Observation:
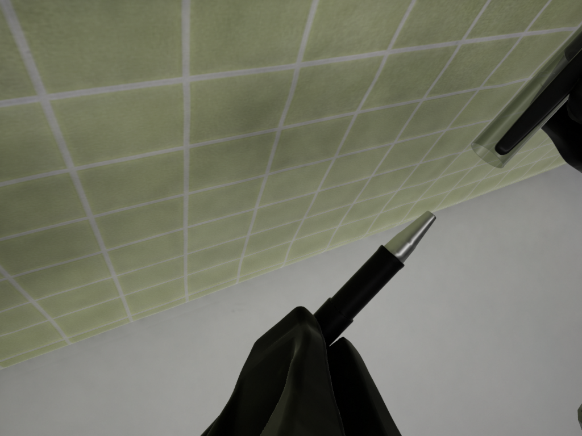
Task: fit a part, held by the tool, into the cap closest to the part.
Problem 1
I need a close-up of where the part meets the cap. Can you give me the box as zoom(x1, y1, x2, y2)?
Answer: zoom(310, 80, 550, 320)
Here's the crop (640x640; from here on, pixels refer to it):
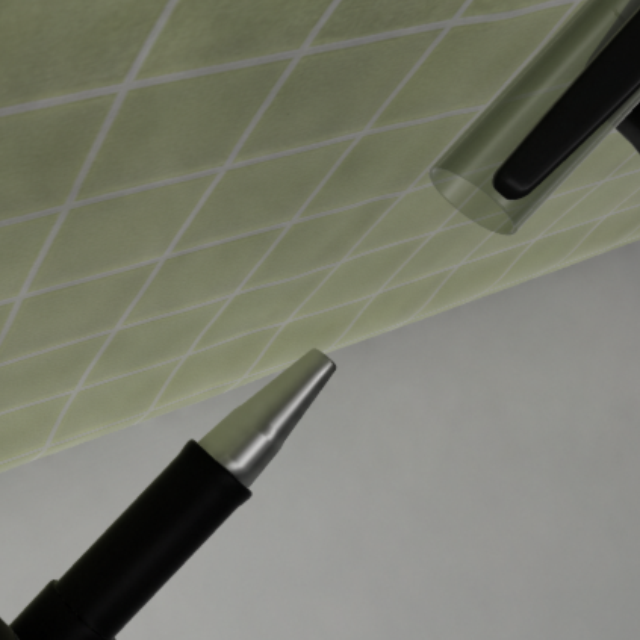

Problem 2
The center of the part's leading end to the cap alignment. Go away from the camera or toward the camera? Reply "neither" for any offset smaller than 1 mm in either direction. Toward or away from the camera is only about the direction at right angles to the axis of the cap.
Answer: Toward

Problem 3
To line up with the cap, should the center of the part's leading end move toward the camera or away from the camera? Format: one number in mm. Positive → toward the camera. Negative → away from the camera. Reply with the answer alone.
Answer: 7.5
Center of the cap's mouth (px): [470, 201]
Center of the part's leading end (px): [325, 357]
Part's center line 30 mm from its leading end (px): [126, 565]
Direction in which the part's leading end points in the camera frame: [0.67, -0.74, -0.11]
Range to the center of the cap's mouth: 11.4 cm
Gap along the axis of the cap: 18.8 mm
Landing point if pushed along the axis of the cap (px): [455, 218]
